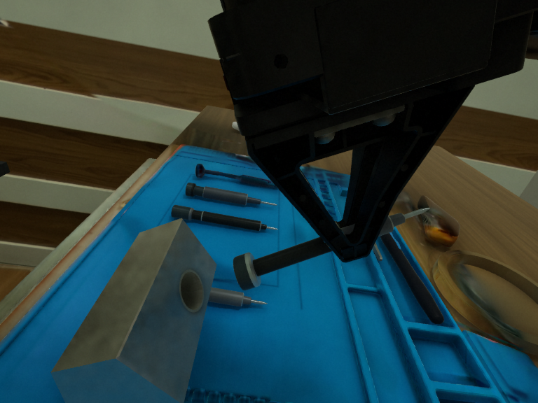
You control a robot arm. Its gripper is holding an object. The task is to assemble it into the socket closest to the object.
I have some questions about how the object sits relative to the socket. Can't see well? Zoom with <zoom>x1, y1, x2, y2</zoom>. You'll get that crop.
<zoom>160, 170, 380, 390</zoom>
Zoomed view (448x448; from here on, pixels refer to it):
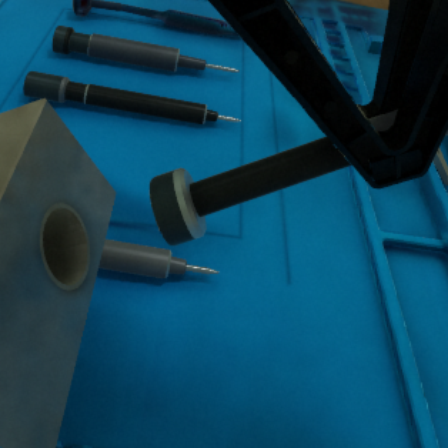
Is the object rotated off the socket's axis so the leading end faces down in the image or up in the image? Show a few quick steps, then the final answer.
Leading end at (160, 212)
30 mm back along its center line: (277, 172)
If it were straight, that would be at (277, 180)
The difference has a component of 8.2 px up in the image
At about 4.33 px/mm, that's 8.2 / 4.33 = 1.9 mm
Its rear end leans asin(1.9 / 30) = 4° that way, so its leading end points down in the image
Answer: Down
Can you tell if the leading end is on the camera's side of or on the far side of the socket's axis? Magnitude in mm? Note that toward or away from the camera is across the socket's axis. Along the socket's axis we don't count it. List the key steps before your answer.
Leading end at (160, 212), socket at (66, 245)
Gap along the axis ≈ 24.2 mm
Pushed straight in, it lands at (75, 235)
Its miss has a component of 10.7 px away from the camera
Scale that way ≈ 2.29 px/mm
Offset = 10.7 / 2.29 = 4.7 mm
Answer: Far side, 4.7 mm
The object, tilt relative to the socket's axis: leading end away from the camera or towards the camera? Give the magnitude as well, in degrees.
Towards, 10°
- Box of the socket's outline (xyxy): [43, 207, 87, 285]
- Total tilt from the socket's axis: 11°
